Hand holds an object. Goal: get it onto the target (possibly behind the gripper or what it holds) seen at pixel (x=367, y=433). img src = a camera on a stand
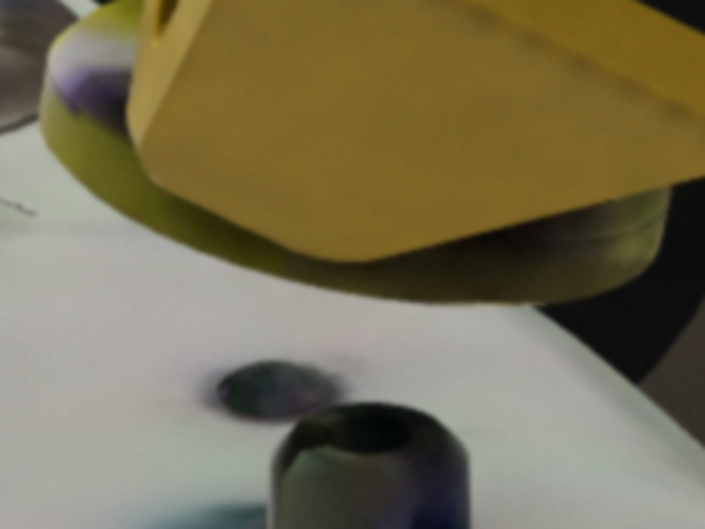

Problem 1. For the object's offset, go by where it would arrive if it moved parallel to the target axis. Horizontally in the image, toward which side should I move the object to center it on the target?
The right.
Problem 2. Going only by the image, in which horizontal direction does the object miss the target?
Leftward
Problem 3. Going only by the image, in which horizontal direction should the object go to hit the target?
Rightward
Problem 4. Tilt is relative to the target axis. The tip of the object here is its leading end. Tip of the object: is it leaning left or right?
Left.
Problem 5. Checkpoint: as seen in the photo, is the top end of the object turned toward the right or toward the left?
right
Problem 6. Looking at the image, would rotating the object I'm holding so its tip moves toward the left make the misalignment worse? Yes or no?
Yes
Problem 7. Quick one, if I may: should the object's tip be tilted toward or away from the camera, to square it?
Away
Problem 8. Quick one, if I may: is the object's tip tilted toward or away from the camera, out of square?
Toward
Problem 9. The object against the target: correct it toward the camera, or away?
toward the camera
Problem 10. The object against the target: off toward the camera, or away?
away
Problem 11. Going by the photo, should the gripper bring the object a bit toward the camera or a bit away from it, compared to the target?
A bit toward the camera, 2.0 mm.
